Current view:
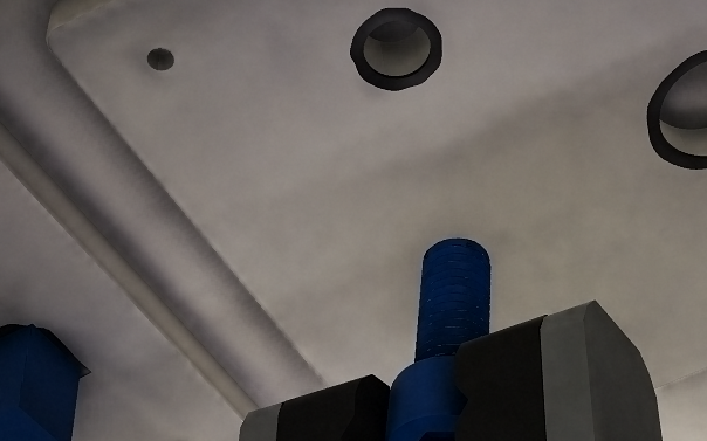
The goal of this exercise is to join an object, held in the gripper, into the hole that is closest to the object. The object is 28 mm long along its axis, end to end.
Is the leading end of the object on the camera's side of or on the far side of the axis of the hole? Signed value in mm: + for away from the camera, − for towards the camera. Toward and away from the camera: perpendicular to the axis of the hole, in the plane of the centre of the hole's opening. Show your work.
Leading end at (456, 262), hole at (397, 50)
Gap along the axis ≈ 35.0 mm
Pushed straight in, it lands at (422, 99)
Its miss has a component of 52.8 px away from the camera
Scale that way ≈ 6.16 px/mm
Offset = 52.8 / 6.16 = 8.6 mm
Final answer: 8.6
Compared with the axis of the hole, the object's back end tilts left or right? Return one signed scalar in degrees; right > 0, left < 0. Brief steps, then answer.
Leading end at (456, 262)
20 mm back along its center line: (450, 392)
If it were straight, that would be at (482, 385)
The difference has a component of 33.7 px left
At about 9.4 px/mm, that's 33.7 / 9.4 = 3.6 mm
Its back end leans asin(3.6 / 20) = 10° that way, so its leading end points right
Final answer: -10
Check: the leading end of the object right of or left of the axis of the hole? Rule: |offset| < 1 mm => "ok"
right
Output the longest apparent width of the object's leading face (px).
68 px
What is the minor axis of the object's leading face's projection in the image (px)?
49 px
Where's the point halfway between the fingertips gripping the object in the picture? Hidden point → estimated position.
(446, 371)
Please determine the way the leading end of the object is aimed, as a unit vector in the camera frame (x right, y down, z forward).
[-0.01, -0.69, 0.73]
